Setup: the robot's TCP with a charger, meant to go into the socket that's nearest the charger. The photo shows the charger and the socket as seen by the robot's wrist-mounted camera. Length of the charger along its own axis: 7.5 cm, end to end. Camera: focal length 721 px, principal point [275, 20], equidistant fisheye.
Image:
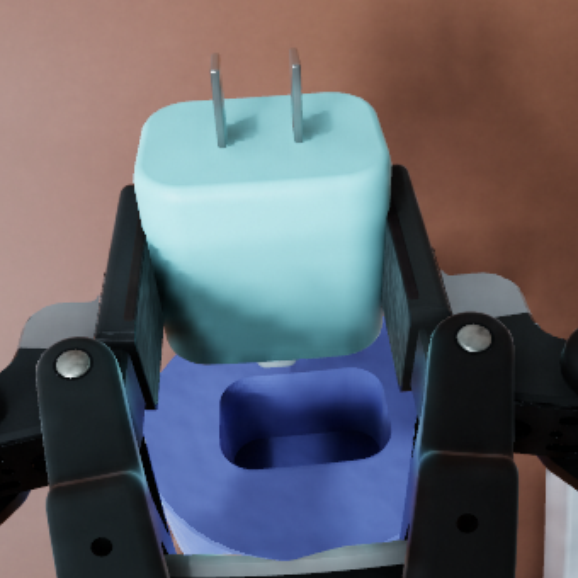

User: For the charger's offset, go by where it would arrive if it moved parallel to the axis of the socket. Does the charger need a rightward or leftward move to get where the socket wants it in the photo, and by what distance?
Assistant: Rightward, 4.9 mm

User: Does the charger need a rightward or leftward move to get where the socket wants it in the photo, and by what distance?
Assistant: Rightward, 4.9 mm

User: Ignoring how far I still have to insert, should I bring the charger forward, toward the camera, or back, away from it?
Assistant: I should bring it back.

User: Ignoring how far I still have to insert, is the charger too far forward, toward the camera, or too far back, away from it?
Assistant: It's too far forward.
